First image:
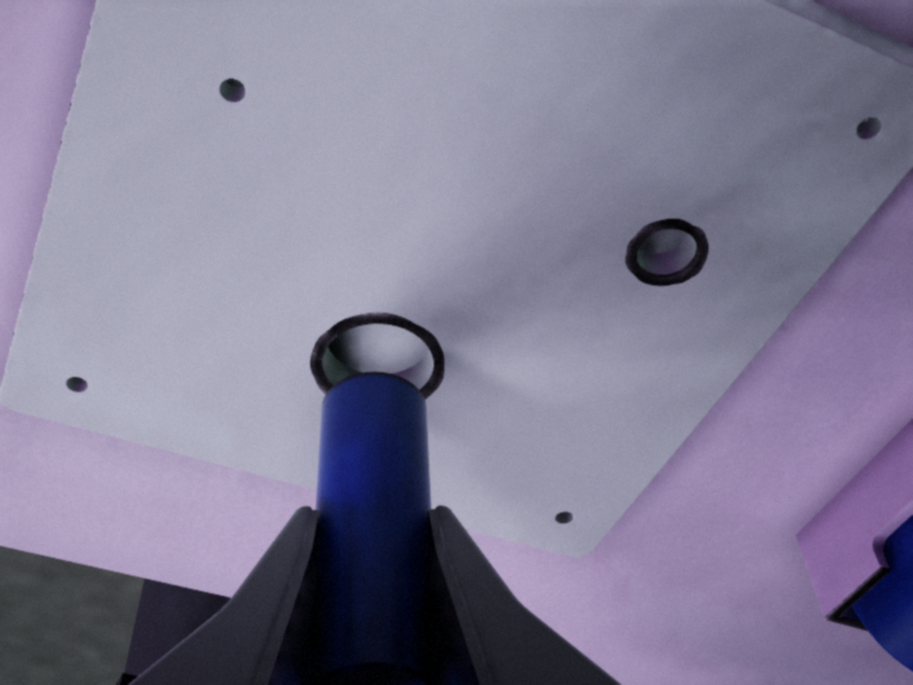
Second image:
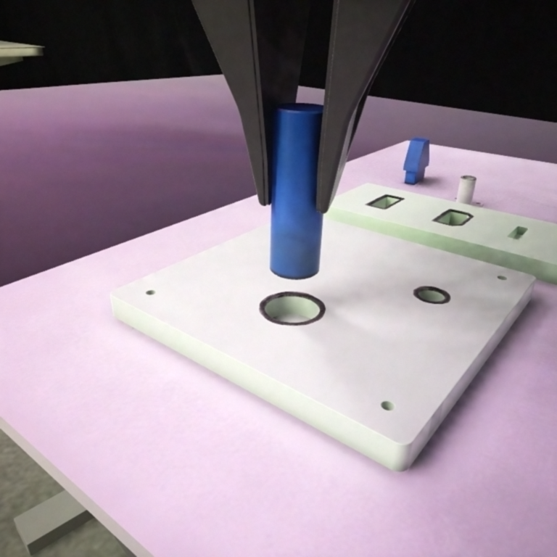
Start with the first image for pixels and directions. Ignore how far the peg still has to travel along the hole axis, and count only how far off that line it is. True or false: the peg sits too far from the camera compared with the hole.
False
